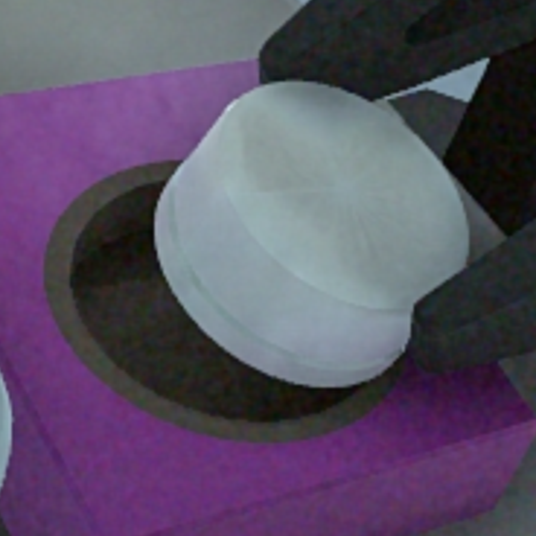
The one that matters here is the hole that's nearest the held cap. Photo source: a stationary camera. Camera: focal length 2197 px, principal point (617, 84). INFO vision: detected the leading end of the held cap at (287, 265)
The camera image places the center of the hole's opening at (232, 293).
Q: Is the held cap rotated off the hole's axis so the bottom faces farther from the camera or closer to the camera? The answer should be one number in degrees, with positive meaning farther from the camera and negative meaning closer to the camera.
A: 0.3
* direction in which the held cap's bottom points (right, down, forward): [-0.55, 0.62, 0.56]
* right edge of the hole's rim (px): (382, 352)
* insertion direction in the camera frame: [-0.37, 0.72, 0.59]
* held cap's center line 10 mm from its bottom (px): (337, 203)
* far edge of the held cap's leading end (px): (323, 176)
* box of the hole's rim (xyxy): [70, 177, 386, 421]
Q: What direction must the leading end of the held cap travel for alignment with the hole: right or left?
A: left
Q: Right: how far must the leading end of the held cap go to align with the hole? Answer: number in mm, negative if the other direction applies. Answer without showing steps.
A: -3.8
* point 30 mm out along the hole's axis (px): (324, 64)
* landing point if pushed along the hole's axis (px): (278, 285)
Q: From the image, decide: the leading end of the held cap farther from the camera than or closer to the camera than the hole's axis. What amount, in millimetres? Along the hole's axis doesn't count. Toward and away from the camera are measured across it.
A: 3.4 mm farther
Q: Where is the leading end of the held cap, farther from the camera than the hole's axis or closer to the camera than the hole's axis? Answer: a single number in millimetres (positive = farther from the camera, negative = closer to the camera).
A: 3.4
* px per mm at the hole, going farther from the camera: 7.6
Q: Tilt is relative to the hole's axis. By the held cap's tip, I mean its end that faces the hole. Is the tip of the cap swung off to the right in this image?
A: No.
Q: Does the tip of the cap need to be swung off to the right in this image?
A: Yes.
